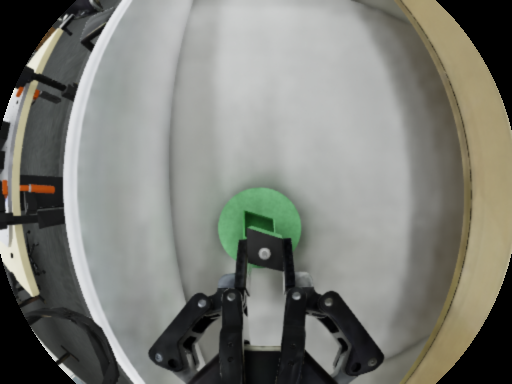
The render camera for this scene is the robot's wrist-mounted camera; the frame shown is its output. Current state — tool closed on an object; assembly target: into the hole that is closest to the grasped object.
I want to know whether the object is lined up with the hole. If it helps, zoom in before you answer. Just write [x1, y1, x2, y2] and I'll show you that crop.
[200, 180, 310, 290]
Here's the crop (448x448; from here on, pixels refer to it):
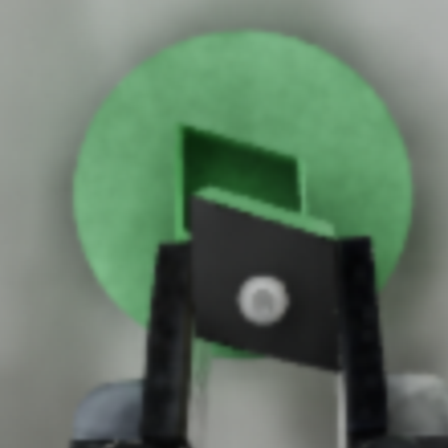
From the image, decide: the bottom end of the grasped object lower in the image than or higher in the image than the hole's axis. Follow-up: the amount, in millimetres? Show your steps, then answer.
Leading end at (272, 262), hole at (242, 203)
Gap along the axis ≈ 9.6 mm
Pushed straight in, it lands at (271, 249)
Its miss has a component of 46.1 px down in the image
Scale that way ≈ 4.59 px/mm
Offset = 46.1 / 4.59 = 10.0 mm
So: 10.0 mm lower
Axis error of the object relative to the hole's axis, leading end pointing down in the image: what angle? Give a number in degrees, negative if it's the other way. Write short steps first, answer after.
Leading end at (272, 262)
20 mm back along its center line: (268, 281)
If it were straight, that would be at (276, 296)
The difference has a component of 14.3 px up in the image
At about 5.42 px/mm, that's 14.3 / 5.42 = 2.6 mm
Its tail end leans asin(2.6 / 20) = 7° that way, so its leading end points down in the image
So: +7
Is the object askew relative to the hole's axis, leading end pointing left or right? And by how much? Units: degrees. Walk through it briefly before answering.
Leading end at (272, 262)
20 mm back along its center line: (268, 281)
If it were straight, that would be at (276, 296)
The difference has a component of 8.4 px left
At about 5.83 px/mm, that's 8.4 / 5.83 = 1.4 mm
Its tail end leans asin(1.4 / 20) = 4° that way, so its leading end points right
So: 4° right
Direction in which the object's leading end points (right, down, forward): [0.10, 0.12, 0.99]
